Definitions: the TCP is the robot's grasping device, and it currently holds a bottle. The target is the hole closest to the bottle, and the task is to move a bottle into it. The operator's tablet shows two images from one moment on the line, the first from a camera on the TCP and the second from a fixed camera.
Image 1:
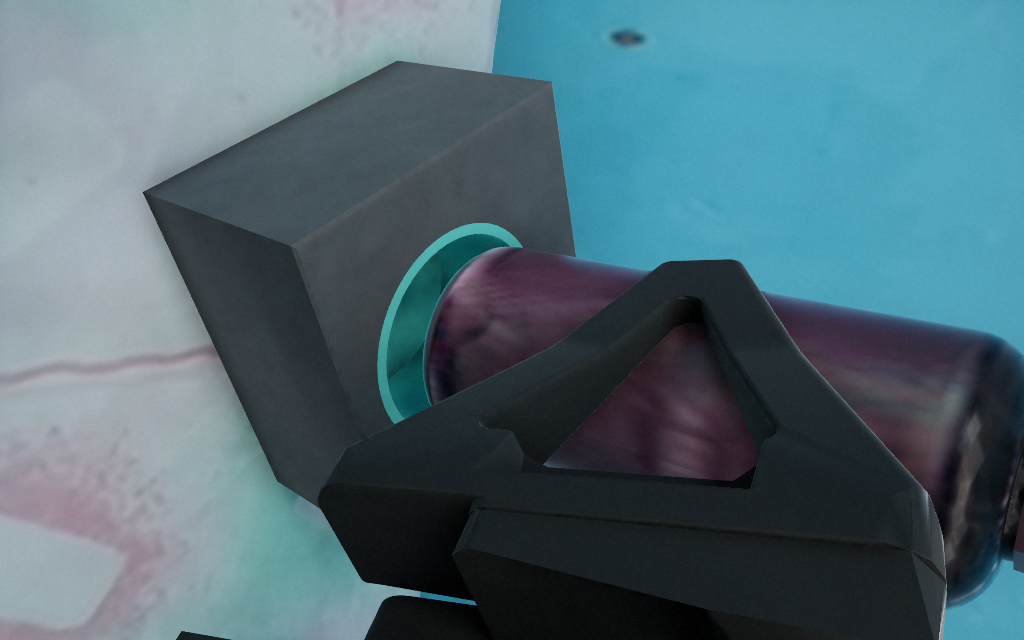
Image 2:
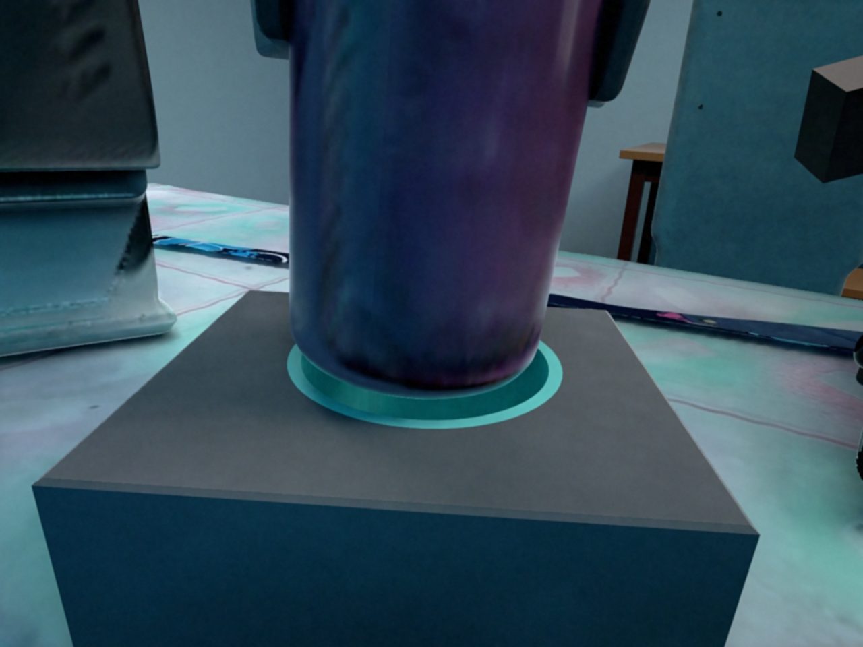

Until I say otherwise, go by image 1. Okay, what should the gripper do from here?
Swing the bottle's back end 4.7 degrees toward the bottom of the picture, pivoting on its leading end. Move the bottle 3.1 mm to the near side. Then push it straight in.
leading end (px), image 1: (483,341)
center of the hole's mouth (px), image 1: (463,334)
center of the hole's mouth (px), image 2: (425,356)
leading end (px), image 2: (413,343)
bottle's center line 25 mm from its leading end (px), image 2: (427,208)
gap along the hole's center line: 3.4 mm
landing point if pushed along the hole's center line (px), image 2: (412,360)
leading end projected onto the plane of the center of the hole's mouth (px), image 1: (472,337)
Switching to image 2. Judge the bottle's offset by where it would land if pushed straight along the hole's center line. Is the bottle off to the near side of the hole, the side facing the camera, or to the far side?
near
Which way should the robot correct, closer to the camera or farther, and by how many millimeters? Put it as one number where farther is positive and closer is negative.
+2.1 mm
